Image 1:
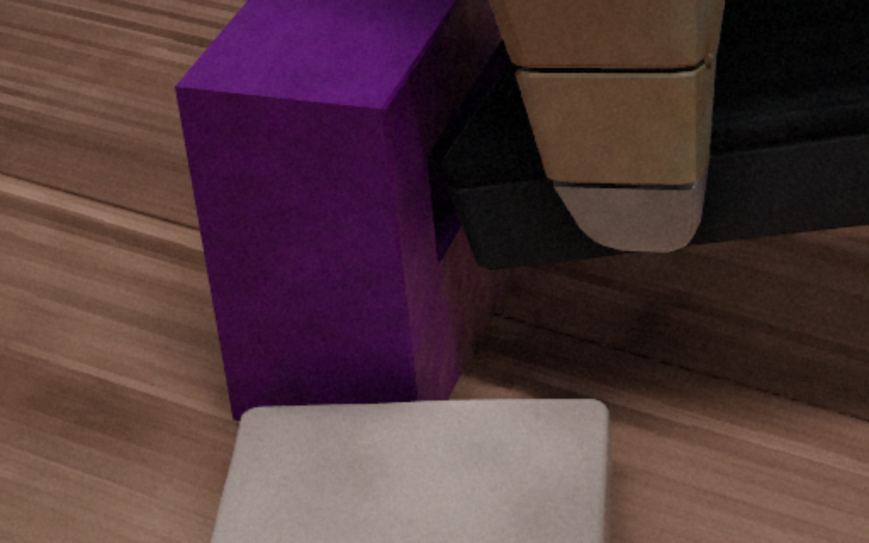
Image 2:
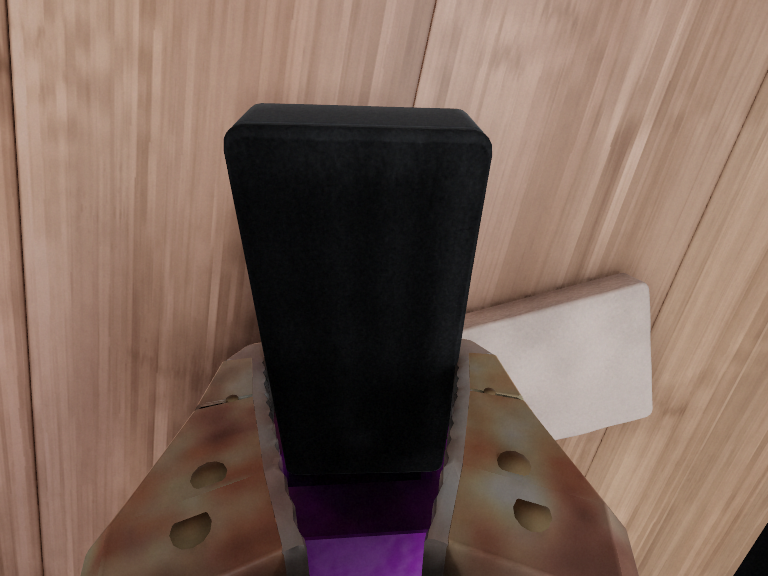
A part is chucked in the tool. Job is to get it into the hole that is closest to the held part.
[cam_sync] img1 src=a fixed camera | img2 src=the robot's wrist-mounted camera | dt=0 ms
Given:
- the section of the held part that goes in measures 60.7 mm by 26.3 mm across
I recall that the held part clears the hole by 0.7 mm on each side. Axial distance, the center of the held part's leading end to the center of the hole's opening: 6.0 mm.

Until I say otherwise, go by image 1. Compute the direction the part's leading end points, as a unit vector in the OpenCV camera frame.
[-0.88, 0.10, 0.46]

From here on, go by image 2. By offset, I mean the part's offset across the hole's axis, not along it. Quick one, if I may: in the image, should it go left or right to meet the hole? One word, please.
left

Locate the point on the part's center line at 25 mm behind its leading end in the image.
(365, 406)

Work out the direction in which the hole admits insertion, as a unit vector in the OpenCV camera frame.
[0.00, 0.94, 0.33]

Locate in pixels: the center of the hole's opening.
(354, 458)

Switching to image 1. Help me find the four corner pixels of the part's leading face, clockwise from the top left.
(520, 37), (554, 135), (473, 270), (434, 165)

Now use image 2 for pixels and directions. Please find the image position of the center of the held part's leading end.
(365, 446)

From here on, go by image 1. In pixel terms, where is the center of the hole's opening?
(478, 136)

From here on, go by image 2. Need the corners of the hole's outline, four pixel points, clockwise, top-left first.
(284, 439), (422, 432), (433, 479), (274, 487)

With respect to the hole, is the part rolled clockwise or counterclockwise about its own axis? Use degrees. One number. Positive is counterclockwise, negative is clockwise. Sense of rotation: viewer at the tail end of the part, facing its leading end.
-1

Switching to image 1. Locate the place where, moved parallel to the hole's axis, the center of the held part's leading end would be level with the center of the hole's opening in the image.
(472, 147)

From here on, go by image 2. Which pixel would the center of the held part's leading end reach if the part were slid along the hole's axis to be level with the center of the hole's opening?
(365, 457)

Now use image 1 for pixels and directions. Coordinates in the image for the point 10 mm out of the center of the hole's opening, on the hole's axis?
(521, 141)

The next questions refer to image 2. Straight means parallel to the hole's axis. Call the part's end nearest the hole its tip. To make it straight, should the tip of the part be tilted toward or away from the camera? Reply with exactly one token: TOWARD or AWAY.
TOWARD

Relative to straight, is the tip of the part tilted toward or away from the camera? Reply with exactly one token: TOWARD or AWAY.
AWAY

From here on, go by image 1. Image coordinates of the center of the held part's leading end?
(498, 150)

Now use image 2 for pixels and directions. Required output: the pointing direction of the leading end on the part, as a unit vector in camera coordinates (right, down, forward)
[-0.02, 0.82, 0.57]

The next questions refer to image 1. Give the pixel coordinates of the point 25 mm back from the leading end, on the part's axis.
(602, 135)
